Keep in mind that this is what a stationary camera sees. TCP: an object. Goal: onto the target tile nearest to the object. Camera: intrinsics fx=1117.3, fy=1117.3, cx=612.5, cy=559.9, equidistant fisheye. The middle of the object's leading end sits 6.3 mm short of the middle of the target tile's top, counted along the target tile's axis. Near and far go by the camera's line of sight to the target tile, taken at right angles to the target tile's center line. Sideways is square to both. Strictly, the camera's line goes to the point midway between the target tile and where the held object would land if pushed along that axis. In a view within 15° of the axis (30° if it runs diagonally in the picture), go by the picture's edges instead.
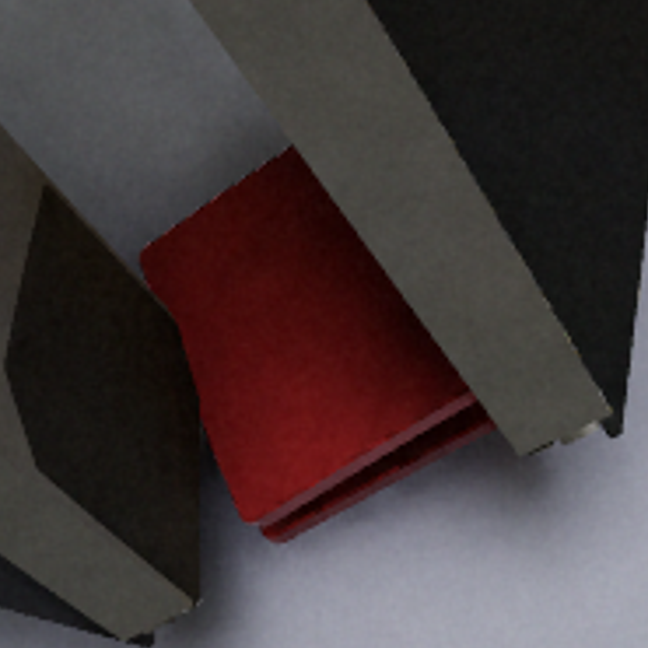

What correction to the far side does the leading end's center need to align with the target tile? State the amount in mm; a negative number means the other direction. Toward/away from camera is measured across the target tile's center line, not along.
0.6
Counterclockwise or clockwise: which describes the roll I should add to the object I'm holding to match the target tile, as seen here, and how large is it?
Counterclockwise, 2.2°.
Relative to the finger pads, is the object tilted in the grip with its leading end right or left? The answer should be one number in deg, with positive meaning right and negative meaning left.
0.1
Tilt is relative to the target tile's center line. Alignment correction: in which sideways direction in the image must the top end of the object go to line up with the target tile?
Right
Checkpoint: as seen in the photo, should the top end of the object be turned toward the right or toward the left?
right
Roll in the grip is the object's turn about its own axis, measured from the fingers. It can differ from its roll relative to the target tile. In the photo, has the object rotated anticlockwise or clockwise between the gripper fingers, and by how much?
It has rotated 5.3° anticlockwise between the fingers.
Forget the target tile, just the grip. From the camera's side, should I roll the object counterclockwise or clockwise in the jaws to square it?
clockwise
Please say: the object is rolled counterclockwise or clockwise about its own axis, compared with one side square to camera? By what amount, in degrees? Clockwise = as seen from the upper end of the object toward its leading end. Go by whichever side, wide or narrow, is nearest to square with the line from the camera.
28.2° clockwise
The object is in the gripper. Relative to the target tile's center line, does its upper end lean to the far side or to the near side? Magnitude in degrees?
0.3° to the near side
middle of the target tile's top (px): (339, 333)
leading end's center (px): (333, 304)
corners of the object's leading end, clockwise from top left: (153, 263), (410, 92), (552, 358), (262, 531)
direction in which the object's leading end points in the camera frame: [0.19, 0.06, 0.98]
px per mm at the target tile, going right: 12.2
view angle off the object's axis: 30.2°
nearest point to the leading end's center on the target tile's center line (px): (323, 302)
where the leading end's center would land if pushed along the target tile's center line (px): (348, 335)
